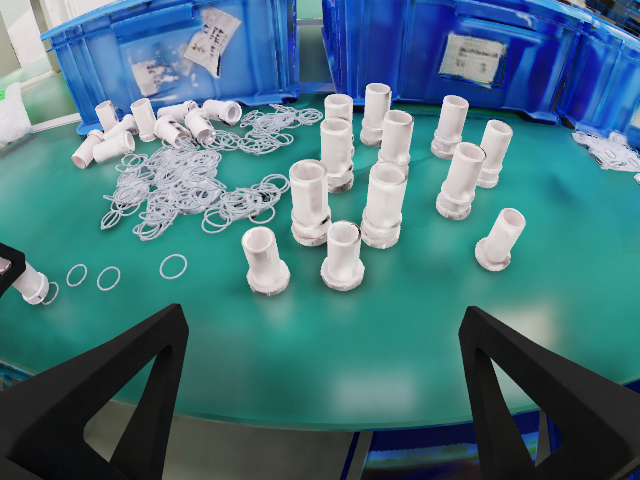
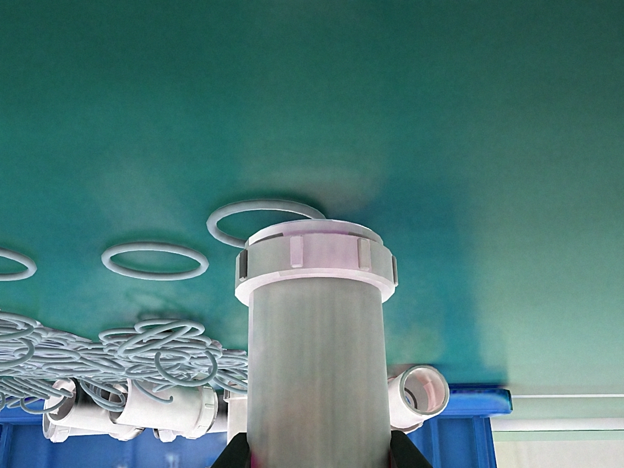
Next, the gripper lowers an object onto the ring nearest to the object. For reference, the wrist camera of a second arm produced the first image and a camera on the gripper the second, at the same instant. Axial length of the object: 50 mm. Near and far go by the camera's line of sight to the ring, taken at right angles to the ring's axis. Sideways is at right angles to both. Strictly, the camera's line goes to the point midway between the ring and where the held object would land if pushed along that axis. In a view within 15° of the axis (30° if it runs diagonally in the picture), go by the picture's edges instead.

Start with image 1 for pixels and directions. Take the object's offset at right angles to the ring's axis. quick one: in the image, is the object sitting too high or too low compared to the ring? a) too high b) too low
b
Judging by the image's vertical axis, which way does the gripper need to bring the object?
Up
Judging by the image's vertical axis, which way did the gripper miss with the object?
Down
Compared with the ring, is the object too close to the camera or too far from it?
Too far
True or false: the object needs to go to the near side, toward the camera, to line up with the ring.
True
